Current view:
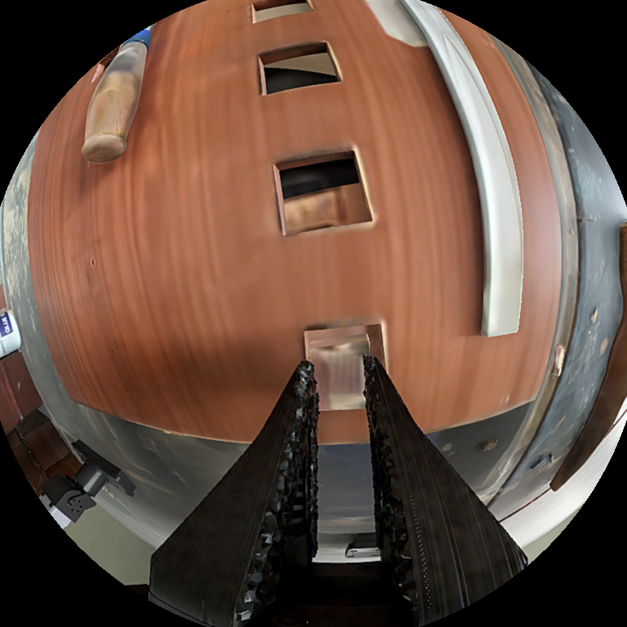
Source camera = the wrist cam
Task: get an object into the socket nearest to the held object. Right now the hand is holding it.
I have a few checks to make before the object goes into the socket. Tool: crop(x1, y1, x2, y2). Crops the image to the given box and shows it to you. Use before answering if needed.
crop(260, 270, 430, 440)
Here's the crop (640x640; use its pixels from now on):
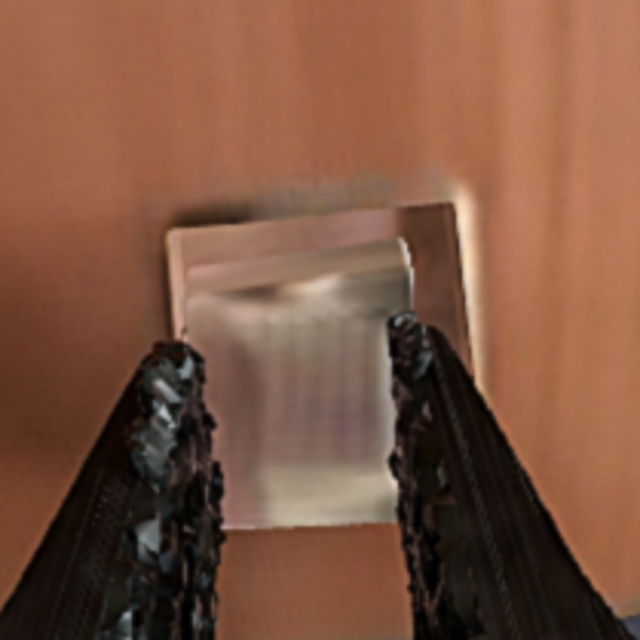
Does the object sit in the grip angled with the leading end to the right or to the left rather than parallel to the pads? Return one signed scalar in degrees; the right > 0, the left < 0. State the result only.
0
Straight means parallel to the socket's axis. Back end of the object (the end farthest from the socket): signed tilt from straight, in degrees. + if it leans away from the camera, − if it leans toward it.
8°
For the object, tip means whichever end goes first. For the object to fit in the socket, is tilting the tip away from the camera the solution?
Yes
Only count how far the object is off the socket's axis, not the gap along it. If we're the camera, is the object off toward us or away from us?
toward us
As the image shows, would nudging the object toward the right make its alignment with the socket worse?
No
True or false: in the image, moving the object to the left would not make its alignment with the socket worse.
False
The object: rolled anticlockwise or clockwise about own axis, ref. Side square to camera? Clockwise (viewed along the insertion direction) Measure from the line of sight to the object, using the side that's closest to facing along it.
anticlockwise
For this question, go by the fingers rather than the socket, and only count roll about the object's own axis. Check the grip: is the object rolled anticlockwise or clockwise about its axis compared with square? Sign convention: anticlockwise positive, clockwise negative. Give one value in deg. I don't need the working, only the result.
-1
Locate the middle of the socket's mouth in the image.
[318, 336]
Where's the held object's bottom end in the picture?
[301, 380]
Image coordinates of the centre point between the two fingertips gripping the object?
[296, 367]
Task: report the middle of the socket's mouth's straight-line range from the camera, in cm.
10.1 cm
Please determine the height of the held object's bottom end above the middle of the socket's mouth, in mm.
11.5 mm
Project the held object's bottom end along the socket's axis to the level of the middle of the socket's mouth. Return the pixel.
[300, 329]
